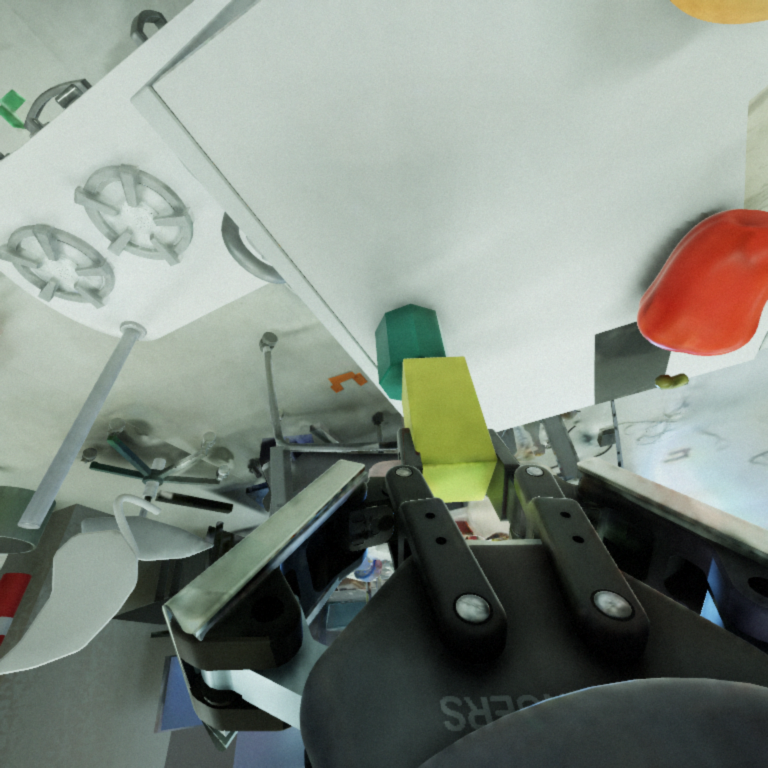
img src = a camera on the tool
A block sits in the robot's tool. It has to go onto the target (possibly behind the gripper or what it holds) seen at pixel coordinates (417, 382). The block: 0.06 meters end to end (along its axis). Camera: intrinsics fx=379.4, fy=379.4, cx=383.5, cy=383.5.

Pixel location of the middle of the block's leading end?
(431, 379)
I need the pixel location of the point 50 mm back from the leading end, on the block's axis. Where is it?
(449, 463)
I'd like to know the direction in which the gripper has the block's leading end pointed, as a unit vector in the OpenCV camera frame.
[-0.05, -0.70, 0.71]
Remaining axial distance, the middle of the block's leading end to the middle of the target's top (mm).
4.1 mm
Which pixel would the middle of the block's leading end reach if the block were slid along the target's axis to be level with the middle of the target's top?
(430, 372)
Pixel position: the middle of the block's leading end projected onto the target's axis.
(418, 388)
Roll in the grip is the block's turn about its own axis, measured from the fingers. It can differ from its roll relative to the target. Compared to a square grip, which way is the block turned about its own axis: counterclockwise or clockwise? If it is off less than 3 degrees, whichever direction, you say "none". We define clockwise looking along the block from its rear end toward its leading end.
none
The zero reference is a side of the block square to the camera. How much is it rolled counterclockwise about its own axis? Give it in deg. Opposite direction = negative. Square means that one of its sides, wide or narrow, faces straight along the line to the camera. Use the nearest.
-13
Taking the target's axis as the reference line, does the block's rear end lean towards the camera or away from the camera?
Towards
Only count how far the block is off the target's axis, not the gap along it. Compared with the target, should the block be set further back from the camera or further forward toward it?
Further back
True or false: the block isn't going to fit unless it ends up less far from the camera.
False
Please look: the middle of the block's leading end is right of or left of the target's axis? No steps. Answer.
Right
